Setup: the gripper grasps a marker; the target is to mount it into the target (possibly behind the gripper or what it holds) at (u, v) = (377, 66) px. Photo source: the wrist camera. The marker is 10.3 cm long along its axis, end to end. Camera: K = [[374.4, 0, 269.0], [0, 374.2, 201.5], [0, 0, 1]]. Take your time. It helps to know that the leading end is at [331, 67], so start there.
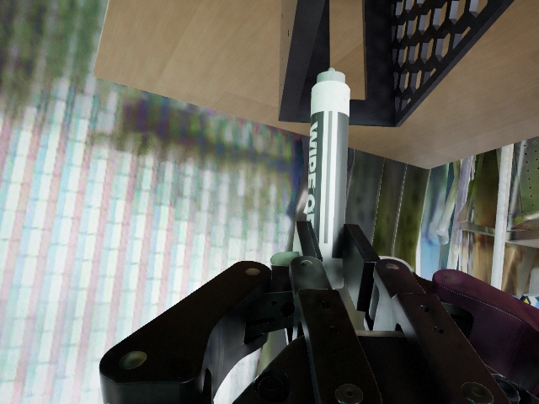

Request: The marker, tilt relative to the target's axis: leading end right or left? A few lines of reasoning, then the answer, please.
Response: Leading end at [331, 67]
50 mm back along its center line: [327, 172]
If it were straight, that would be at [332, 168]
The difference has a component of 6.0 px left
At about 2.24 px/mm, that's 6.0 / 2.24 = 2.7 mm
Its rear end leans asin(2.7 / 50) = 3° that way, so its leading end points right
=> right
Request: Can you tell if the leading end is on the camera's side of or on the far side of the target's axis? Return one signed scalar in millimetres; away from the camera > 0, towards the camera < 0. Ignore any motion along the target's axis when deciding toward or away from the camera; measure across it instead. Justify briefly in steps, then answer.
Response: Leading end at [331, 67], target at [377, 66]
Gap along the axis ≈ 2.3 mm
Pushed straight in, it lands at [331, 63]
Its miss has a component of 7.8 px towards the camera
Scale that way ≈ 1.22 px/mm
Offset = 7.8 / 1.22 = 6.4 mm
=> -6.4
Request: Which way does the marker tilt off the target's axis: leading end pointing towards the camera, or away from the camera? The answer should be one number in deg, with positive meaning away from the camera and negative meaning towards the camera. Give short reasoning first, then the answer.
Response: Leading end at [331, 67]
50 mm back along its center line: [327, 172]
If it were straight, that would be at [332, 168]
The difference has a component of 5.3 px away from the camera
At about 0.71 px/mm, that's 5.3 / 0.71 = 7.5 mm
Its rear end leans asin(7.5 / 50) = 9° that way, so its leading end points towards the camera
=> -9
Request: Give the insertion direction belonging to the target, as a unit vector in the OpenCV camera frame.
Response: [0.03, -0.97, 0.23]
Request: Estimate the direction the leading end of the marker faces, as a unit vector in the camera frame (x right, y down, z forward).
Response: [0.05, -1.00, 0.08]
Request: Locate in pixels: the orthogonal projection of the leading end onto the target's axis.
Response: [377, 70]
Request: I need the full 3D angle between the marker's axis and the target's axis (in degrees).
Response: 9 deg
